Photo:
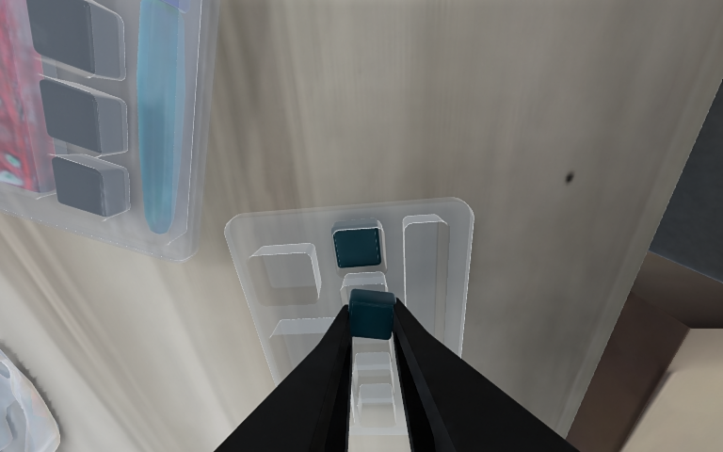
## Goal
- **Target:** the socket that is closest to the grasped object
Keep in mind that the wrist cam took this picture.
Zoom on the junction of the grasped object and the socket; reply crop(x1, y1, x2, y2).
crop(300, 240, 410, 350)
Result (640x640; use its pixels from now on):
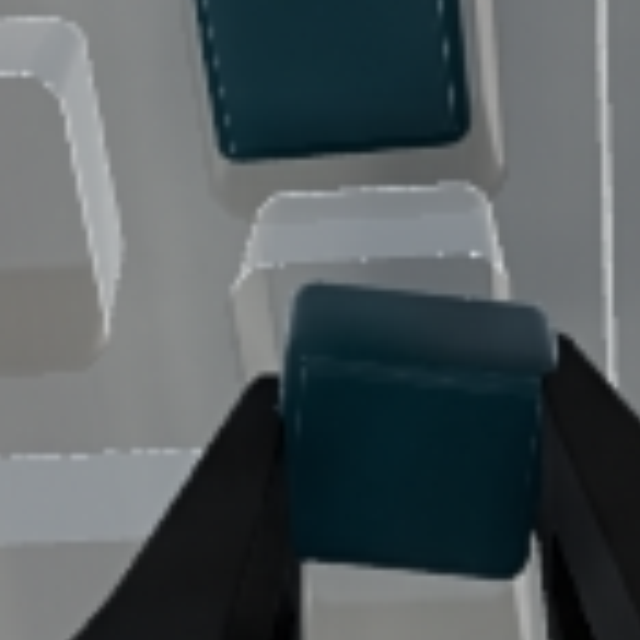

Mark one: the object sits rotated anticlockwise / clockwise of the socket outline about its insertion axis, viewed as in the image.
clockwise

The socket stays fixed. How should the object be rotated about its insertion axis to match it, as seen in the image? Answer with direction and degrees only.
counterclockwise 11 degrees

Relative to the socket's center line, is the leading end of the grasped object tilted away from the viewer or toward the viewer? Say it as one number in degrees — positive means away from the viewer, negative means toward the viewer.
2

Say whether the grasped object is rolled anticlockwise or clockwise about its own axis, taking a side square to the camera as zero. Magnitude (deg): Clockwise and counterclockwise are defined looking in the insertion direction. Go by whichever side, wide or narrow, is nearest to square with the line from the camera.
clockwise, 7°
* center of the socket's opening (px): (378, 381)
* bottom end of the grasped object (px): (409, 387)
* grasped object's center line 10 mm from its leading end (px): (410, 476)
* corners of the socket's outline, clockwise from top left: (224, 270), (509, 255), (522, 485), (258, 496)
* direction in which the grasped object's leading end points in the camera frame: [0.03, -0.34, 0.94]
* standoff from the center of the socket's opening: 0.7 mm
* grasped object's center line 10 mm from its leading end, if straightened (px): (410, 481)
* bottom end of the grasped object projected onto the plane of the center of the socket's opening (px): (409, 381)
